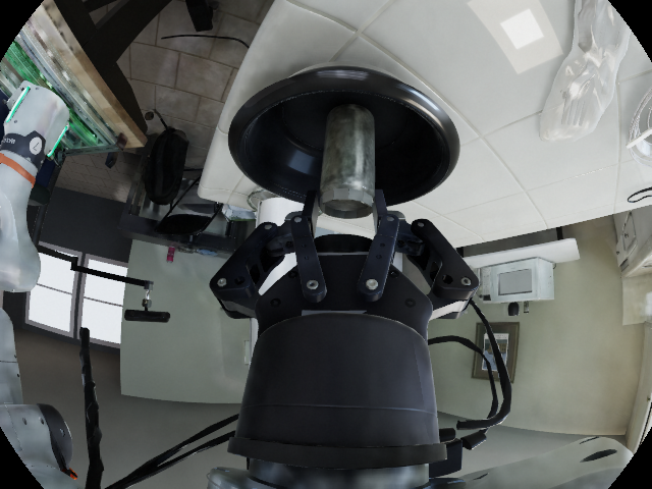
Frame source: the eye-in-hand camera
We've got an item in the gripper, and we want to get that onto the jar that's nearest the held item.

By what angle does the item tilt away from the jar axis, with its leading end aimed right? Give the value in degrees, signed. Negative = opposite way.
0

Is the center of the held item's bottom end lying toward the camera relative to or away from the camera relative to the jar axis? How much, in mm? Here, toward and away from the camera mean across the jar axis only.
Toward, 2 mm

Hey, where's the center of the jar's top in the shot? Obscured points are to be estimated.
(346, 210)

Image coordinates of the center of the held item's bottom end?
(344, 244)

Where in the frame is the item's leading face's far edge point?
(344, 252)

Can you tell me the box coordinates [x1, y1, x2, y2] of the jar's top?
[319, 198, 372, 219]

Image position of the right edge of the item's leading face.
(377, 245)

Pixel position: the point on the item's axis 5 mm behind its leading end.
(344, 251)

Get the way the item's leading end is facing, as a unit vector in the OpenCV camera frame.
[0.07, -0.96, 0.28]

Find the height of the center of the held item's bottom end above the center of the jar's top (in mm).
26 mm

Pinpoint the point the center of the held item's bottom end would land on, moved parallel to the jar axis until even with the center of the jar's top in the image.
(346, 209)

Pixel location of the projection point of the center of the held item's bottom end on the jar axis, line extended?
(344, 244)

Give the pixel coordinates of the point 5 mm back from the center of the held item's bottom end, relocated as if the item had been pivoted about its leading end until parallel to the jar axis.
(344, 251)
